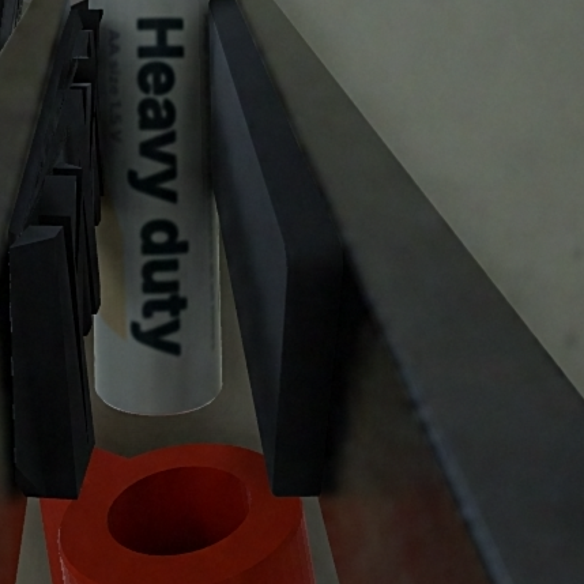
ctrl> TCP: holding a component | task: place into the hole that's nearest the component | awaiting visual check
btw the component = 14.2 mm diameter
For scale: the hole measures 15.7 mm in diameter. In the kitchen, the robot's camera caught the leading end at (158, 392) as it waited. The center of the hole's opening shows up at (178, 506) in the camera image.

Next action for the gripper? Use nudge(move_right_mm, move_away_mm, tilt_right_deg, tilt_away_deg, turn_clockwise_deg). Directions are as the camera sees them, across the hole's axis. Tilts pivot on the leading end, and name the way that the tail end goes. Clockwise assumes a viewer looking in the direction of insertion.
nudge(0.2, -2.7, -8, -1, 0)
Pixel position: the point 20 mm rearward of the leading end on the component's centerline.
(154, 212)
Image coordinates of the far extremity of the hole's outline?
(172, 468)
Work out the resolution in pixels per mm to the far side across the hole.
5.4
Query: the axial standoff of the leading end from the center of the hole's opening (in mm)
11.3 mm
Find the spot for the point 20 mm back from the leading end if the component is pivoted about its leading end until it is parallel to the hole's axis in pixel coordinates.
(130, 215)
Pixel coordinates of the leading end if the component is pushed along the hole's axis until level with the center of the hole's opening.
(174, 493)
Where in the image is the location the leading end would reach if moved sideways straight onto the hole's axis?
(161, 402)
